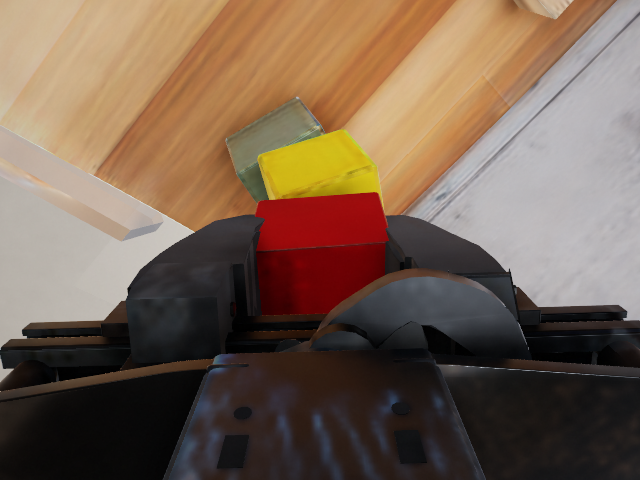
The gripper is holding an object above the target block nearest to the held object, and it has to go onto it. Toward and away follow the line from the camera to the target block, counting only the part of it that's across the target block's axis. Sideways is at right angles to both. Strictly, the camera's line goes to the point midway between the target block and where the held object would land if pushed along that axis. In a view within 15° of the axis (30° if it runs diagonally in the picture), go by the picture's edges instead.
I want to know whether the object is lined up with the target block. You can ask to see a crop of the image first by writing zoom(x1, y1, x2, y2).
zoom(190, 90, 520, 420)
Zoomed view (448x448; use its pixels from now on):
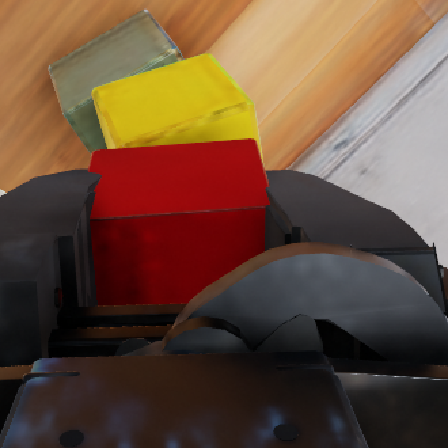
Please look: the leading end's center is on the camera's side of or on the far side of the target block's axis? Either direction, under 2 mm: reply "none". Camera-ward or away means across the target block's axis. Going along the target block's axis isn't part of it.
camera's side
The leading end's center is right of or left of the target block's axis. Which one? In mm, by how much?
left, 6.4 mm
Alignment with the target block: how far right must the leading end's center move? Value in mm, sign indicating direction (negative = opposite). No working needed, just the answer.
6.4
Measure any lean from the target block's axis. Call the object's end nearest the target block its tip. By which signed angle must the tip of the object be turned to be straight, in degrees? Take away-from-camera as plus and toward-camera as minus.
-14°
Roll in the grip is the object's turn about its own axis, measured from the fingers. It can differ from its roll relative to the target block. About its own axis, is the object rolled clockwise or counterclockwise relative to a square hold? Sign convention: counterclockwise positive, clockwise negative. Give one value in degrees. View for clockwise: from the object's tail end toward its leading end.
3
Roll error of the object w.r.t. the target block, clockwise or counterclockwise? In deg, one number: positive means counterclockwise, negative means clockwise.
-8
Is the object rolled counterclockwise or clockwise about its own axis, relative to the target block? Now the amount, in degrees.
clockwise, 8°
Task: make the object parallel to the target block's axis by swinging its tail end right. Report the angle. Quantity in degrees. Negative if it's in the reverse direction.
11
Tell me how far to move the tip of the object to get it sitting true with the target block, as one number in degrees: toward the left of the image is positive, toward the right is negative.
11°
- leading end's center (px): (179, 213)
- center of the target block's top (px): (200, 184)
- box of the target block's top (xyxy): [116, 101, 273, 260]
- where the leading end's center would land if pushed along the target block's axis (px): (161, 178)
